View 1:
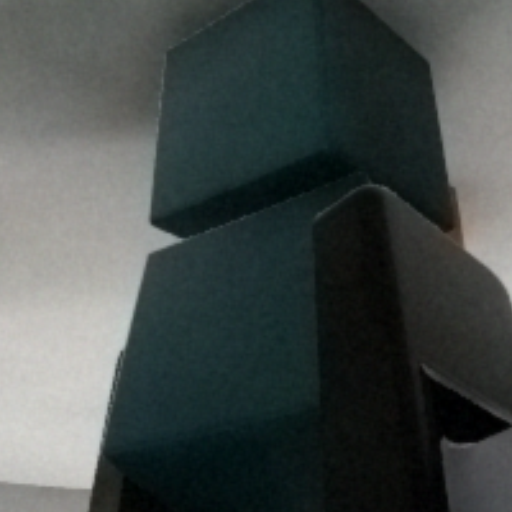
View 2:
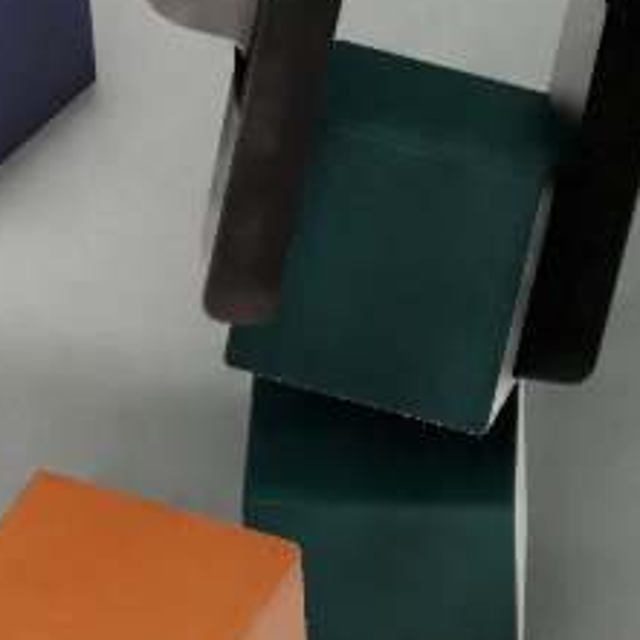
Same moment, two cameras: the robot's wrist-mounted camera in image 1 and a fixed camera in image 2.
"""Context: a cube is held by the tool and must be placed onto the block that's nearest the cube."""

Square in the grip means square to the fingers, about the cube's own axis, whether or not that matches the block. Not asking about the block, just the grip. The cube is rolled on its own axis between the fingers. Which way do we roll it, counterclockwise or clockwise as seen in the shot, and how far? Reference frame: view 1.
Counterclockwise, 15°
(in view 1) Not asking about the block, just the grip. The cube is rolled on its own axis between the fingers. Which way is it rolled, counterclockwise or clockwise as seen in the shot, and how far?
Clockwise, 15°
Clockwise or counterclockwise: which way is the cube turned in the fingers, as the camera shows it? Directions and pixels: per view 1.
clockwise
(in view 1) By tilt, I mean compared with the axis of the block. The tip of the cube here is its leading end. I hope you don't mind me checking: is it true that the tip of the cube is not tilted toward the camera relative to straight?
Yes
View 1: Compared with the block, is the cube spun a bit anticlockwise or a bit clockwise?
clockwise
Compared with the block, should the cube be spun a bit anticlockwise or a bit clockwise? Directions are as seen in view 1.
anticlockwise
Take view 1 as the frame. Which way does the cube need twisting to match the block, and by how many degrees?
Counterclockwise, 11°
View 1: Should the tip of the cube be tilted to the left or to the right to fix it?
The tip should be tilted to the left.
